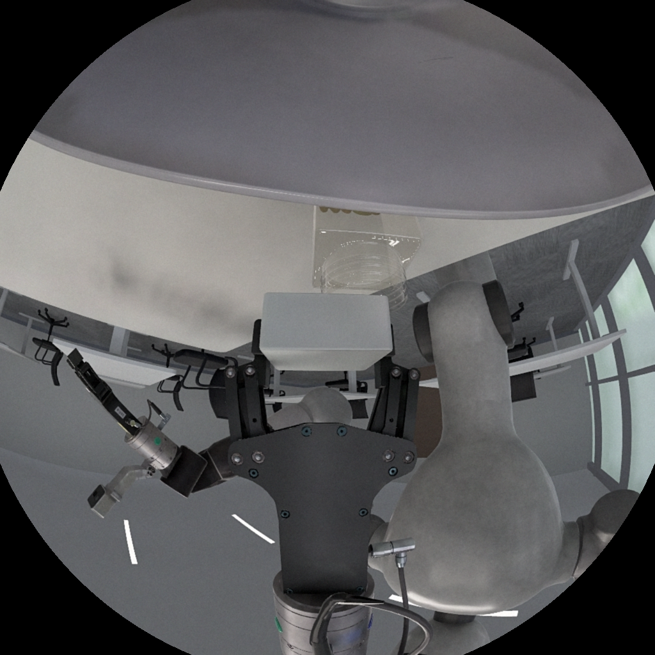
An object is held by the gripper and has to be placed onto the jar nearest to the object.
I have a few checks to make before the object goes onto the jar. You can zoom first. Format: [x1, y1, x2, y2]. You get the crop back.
[220, 200, 490, 470]
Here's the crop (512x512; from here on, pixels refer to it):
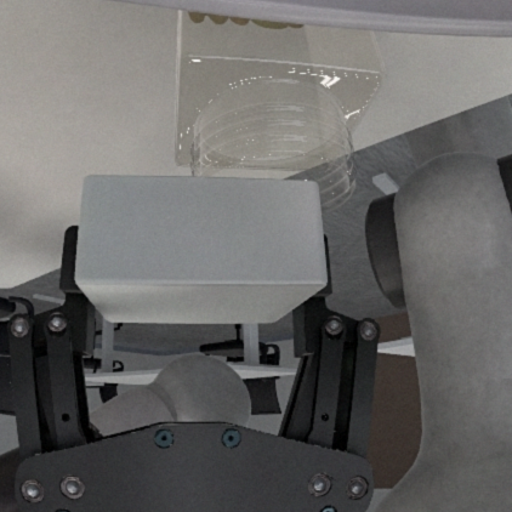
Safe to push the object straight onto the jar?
No. Shift the object 23.0 mm right and 6.6 mm closer to the camera. Then push it straight on.
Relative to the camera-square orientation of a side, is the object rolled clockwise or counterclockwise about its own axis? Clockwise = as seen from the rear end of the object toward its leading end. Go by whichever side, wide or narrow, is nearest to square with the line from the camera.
clockwise
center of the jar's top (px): (275, 194)
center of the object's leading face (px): (196, 220)
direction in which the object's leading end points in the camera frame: [-0.01, -0.95, 0.32]
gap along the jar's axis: 4.0 mm
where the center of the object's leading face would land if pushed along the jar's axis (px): (196, 207)
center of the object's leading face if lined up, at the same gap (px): (276, 207)
